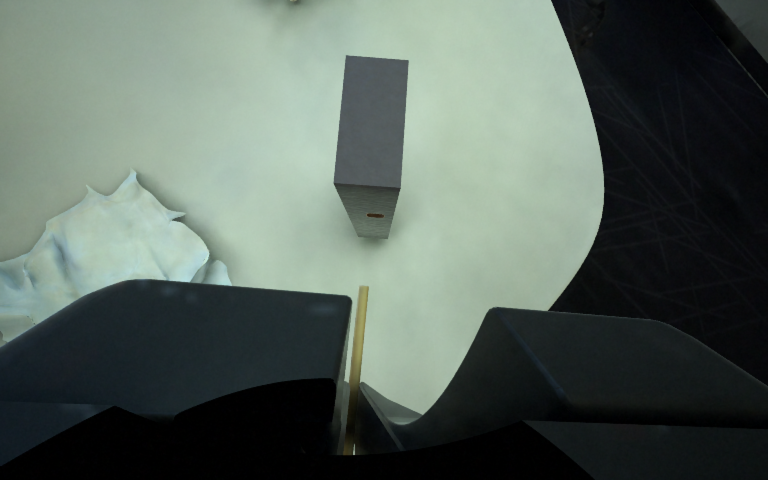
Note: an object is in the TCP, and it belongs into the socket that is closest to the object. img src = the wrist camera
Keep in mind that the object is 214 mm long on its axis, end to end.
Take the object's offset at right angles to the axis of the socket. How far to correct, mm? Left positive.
-3 mm
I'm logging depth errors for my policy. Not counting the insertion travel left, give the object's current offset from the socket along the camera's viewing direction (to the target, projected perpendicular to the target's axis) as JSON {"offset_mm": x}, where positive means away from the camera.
{"offset_mm": -3}
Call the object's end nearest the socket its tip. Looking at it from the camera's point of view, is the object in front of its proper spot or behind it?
front
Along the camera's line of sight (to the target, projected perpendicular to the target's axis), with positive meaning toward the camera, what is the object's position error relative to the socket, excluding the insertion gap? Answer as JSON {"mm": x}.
{"mm": 3}
